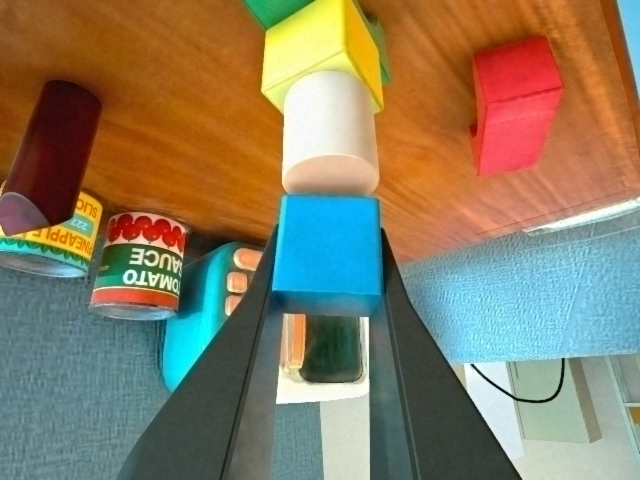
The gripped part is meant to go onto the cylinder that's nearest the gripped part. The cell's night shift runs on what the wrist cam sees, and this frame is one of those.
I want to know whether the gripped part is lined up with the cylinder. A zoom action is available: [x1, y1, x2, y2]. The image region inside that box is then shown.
[180, 100, 450, 370]
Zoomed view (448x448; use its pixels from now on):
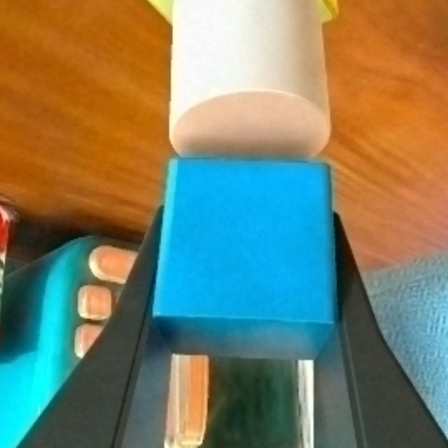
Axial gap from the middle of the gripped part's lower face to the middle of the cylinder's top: 3.9 mm
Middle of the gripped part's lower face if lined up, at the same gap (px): [250, 158]
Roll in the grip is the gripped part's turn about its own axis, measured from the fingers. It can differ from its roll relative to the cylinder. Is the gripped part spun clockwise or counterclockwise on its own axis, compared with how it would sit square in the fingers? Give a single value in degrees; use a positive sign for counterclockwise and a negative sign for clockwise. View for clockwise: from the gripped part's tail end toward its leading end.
0
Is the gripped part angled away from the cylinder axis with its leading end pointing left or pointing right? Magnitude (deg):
3° right
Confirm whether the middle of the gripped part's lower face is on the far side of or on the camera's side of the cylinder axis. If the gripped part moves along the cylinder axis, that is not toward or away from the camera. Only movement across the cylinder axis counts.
Far side
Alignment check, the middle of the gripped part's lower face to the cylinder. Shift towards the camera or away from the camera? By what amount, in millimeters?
14.6 mm towards
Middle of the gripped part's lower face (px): [248, 196]
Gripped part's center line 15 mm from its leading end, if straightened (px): [250, 267]
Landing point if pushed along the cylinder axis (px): [247, 178]
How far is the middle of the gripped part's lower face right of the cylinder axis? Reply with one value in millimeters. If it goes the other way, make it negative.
-0.7
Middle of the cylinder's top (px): [250, 139]
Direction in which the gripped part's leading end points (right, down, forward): [0.04, -0.91, 0.40]
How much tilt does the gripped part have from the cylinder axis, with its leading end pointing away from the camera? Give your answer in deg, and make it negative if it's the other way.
1
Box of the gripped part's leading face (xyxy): [167, 155, 332, 228]
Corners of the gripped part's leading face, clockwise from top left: [167, 155], [332, 161], [312, 228], [180, 223]
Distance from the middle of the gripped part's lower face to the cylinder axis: 14.6 mm
